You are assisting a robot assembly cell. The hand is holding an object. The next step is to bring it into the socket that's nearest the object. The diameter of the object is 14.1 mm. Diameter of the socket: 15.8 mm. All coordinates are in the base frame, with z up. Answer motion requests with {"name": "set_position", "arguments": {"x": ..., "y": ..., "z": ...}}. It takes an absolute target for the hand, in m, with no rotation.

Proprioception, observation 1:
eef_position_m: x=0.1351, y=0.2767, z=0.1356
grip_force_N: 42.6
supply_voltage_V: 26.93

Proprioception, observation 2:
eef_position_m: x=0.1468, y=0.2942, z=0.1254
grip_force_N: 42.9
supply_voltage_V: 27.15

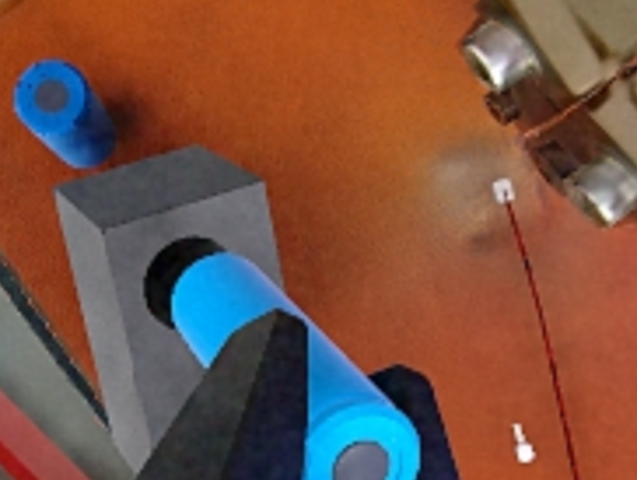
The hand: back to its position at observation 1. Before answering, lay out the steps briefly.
Now at x=0.1468, y=0.2942, z=0.1254
Move by x=-0.0117, y=-0.0175, z=0.0102
x: 0.1468 - 0.0117 = 0.1351
y: 0.2942 - 0.0175 = 0.2767
z: 0.1254 + 0.0102 = 0.1356
Final answer: {"name": "set_position", "arguments": {"x": 0.1351, "y": 0.2767, "z": 0.1356}}
